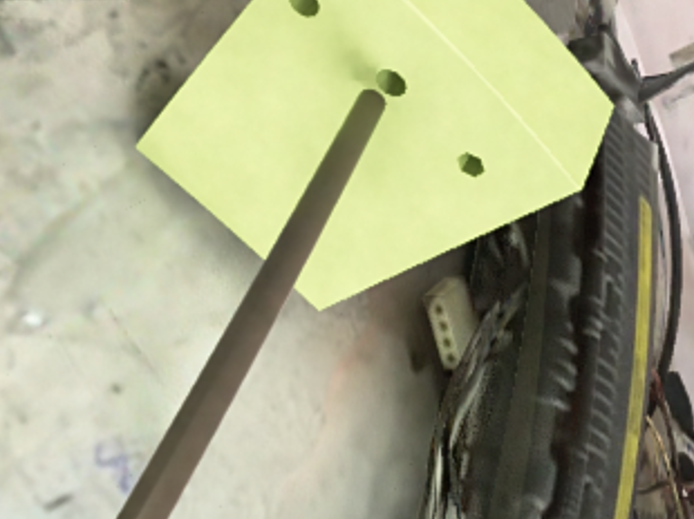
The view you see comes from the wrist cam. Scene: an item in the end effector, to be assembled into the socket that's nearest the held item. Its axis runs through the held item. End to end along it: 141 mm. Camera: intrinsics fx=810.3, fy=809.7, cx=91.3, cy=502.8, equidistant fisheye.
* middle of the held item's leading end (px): [372, 101]
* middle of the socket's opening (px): [391, 83]
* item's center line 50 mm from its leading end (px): [277, 275]
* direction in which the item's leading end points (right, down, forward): [0.48, -0.80, 0.35]
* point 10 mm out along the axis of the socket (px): [370, 111]
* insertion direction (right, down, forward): [0.58, -0.79, 0.21]
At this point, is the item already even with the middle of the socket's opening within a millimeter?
no
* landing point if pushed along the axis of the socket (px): [383, 86]
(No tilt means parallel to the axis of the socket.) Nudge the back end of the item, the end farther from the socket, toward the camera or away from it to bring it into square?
Away from it
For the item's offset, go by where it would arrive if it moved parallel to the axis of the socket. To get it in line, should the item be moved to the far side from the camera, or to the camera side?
To the camera side, 2.0 mm.
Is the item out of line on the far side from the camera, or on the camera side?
On the far side from the camera, 2.0 mm.
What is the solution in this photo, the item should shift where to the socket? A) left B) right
B
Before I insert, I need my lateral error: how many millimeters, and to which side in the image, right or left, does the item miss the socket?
0.8 mm, left
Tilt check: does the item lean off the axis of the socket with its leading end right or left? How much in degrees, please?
left, 5 degrees
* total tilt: 9 degrees
